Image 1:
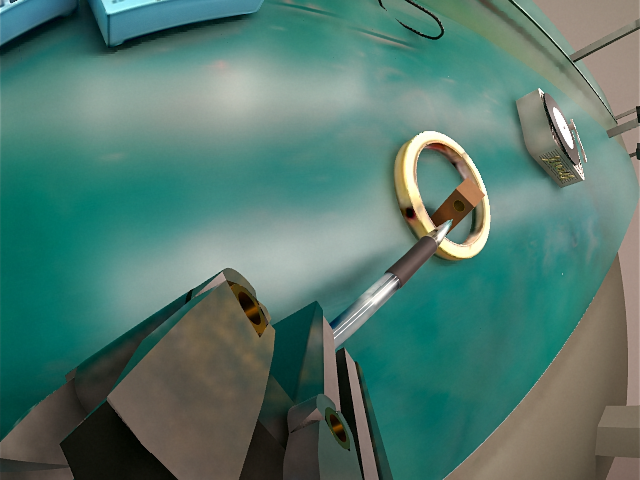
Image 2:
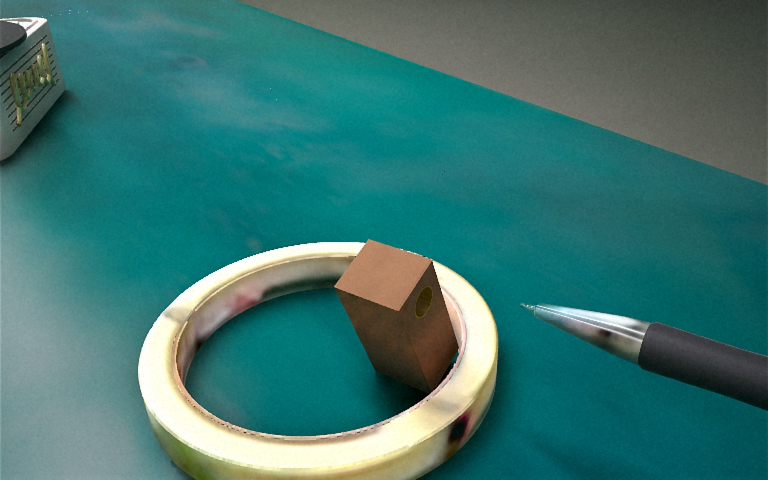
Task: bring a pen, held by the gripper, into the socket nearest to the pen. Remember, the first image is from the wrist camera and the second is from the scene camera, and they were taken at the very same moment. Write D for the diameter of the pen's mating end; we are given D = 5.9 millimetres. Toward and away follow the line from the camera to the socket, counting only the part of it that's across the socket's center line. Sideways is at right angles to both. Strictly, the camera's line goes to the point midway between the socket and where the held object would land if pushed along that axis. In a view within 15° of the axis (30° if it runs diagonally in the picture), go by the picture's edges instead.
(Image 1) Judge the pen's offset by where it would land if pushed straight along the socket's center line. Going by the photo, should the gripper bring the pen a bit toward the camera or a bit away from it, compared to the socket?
A bit away from the camera, 8.3 mm.
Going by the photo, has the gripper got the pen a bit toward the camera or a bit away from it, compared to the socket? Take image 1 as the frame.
A bit toward the camera, 8.3 mm.
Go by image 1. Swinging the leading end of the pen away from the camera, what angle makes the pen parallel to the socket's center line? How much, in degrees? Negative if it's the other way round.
-0.9
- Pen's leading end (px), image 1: (452, 219)
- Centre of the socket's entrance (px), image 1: (459, 205)
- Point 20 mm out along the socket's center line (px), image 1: (444, 220)
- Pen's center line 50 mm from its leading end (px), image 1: (401, 271)
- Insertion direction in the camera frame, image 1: [0.71, -0.49, 0.51]
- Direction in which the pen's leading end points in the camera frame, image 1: [0.70, -0.48, 0.53]
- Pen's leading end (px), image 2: (520, 304)
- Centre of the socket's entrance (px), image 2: (423, 302)
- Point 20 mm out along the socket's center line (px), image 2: (500, 329)
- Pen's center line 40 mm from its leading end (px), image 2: (723, 369)
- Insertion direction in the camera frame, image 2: [-0.82, -0.26, 0.50]
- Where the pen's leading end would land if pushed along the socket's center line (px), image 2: (422, 271)
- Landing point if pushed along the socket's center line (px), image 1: (470, 201)
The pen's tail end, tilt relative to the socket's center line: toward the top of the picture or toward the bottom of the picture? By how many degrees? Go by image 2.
Up, 0.7°
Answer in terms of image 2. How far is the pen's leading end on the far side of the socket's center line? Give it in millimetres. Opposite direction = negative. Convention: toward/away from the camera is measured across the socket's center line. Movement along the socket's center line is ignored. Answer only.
-5.9
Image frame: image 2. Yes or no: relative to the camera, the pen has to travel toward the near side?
No
